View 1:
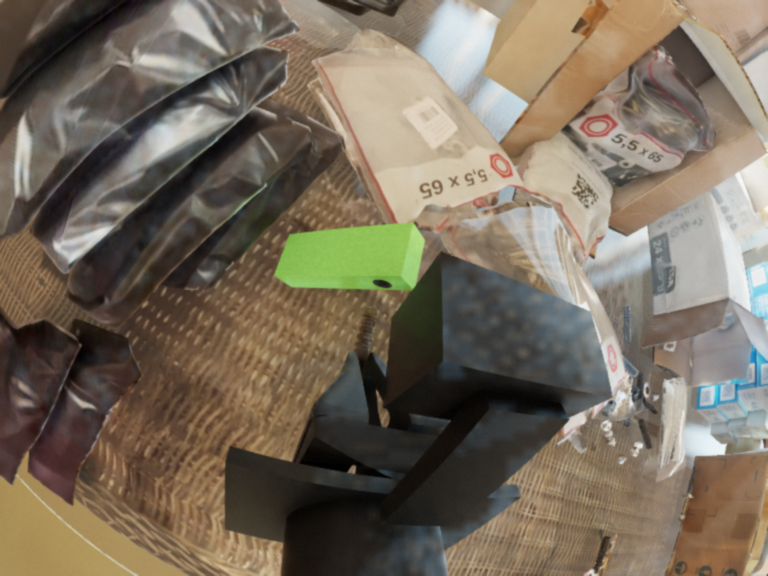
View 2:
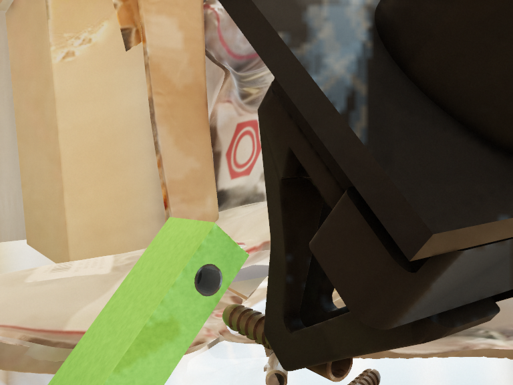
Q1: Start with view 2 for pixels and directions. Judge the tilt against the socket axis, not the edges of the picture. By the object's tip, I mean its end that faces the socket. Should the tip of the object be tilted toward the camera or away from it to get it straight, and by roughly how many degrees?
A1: Away from the camera, 3.4°
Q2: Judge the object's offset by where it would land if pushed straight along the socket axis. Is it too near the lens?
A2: No
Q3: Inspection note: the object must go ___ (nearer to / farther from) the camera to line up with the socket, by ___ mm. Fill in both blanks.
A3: Nearer to, 3.7 mm
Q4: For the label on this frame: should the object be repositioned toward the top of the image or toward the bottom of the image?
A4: Top
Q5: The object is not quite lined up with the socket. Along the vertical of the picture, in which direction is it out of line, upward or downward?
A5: Downward
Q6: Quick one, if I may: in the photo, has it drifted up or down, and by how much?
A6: Down, 9.1 mm
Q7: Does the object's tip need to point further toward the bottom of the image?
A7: Yes
